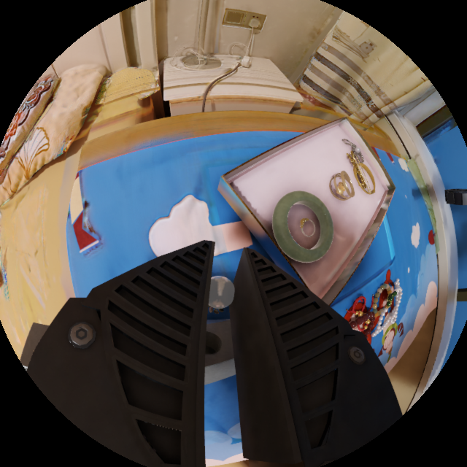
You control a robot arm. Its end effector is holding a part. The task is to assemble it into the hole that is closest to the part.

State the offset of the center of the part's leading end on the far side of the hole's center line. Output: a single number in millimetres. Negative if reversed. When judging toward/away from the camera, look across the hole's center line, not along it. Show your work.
Leading end at (214, 311), hole at (206, 342)
Gap along the axis ≈ 23.1 mm
Pushed straight in, it lands at (207, 342)
Its miss has a component of 0.3 px nearer to the camera
Scale that way ≈ 1.29 px/mm
Offset = 0.3 / 1.29 = 0.2 mm
So: -0.2

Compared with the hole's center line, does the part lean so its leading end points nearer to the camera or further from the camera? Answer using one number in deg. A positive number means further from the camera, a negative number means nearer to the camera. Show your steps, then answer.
If it were straight, the part would be seen about 53° from end-on
It's seen about 33° from end-on
Its back end leans 53 - 33 = 20° nearer to the camera, so its leading end points further from the camera
So: 20

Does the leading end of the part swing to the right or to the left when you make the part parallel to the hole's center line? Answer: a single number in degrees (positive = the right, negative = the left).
-1
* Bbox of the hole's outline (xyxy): [190, 331, 222, 354]
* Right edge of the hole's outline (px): (222, 345)
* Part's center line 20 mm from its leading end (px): (220, 284)
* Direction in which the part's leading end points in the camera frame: [-0.19, 0.84, 0.50]
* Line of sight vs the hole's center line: 42°
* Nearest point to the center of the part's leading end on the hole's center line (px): (213, 311)
